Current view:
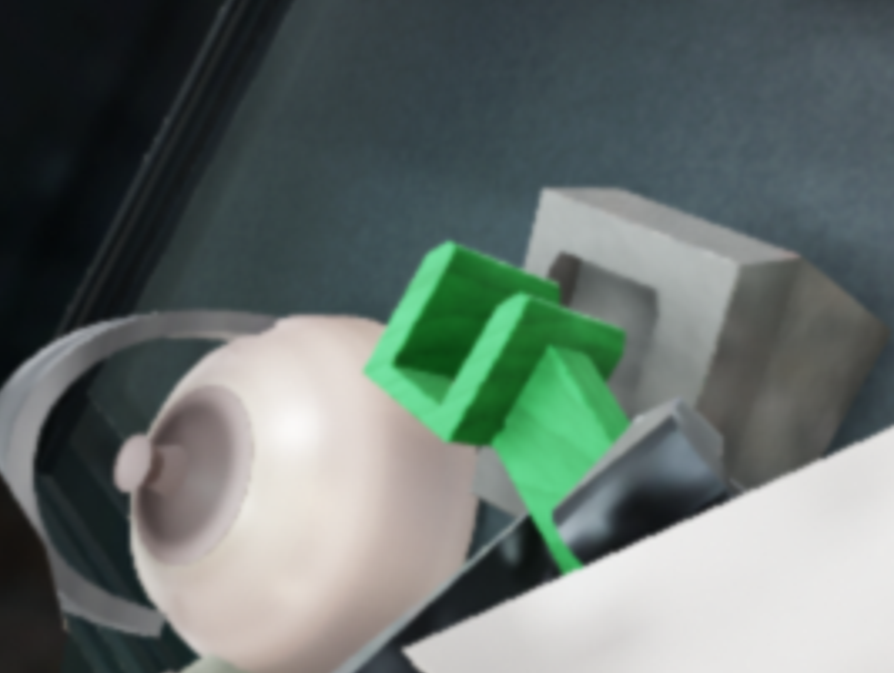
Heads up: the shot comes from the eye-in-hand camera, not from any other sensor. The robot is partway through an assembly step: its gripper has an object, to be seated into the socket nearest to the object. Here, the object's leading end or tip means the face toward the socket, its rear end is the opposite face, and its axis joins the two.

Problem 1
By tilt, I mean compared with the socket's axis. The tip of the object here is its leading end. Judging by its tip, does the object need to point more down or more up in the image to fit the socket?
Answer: up
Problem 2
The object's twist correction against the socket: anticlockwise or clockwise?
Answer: The twist correction is anticlockwise.
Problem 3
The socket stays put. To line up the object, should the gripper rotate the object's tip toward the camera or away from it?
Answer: Rotate the tip 7° toward the camera.
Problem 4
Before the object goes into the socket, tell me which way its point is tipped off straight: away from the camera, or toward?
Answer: Away
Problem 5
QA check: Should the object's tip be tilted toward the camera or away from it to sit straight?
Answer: The tip should be tilted 7° toward the camera.
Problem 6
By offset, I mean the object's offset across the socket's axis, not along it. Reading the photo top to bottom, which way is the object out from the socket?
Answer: Toward the bottom
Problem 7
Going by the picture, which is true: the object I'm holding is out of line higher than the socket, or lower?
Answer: lower
